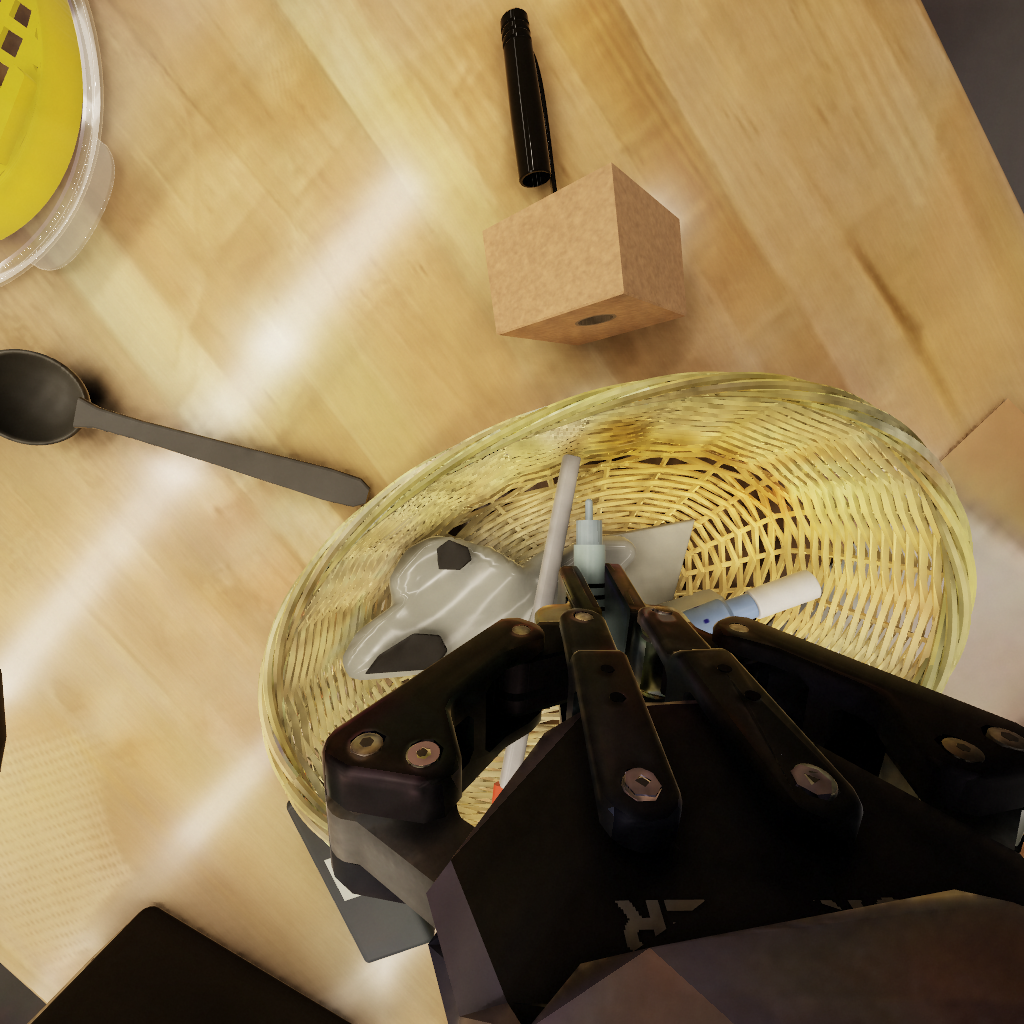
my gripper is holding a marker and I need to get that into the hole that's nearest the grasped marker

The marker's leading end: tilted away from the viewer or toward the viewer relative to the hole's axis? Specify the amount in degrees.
14.8° away

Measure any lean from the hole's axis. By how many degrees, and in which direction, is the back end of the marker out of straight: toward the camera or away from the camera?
14.8°, toward the camera
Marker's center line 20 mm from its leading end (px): [589, 553]
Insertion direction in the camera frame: [-0.14, -0.98, -0.16]
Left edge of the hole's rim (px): [577, 323]

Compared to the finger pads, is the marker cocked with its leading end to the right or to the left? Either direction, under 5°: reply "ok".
ok

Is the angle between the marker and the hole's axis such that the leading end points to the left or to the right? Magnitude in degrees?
5.5° right

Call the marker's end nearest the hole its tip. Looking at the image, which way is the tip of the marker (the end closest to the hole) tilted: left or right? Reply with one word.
right

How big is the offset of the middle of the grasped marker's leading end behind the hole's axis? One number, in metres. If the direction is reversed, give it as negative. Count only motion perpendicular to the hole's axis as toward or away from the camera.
0.0036
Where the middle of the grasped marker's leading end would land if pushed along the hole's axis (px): [568, 327]
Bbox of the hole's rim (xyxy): [578, 314, 613, 325]
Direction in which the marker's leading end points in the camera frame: [0.00, -1.00, 0.08]
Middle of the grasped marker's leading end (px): [588, 498]
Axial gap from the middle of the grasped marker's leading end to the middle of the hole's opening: 0.0596 m
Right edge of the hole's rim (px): [613, 316]
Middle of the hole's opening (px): [595, 320]
